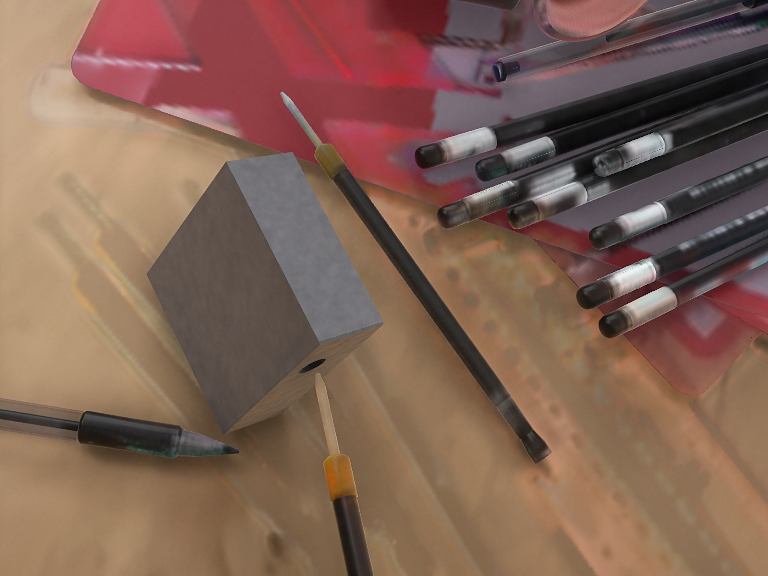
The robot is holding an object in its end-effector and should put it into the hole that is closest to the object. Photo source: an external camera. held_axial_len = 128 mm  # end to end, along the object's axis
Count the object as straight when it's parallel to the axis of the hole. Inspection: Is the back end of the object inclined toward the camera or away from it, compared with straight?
The back end is inclined 9° toward the camera.

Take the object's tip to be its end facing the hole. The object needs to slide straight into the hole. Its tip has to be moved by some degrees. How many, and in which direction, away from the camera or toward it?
9 degrees, toward the camera.

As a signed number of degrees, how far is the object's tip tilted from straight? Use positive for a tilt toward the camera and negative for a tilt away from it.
-9°

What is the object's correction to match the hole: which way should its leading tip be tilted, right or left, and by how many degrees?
Left, 14 degrees

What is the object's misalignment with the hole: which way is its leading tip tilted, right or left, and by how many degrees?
Right, 14 degrees

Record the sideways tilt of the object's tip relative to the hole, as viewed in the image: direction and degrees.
Right, 14°
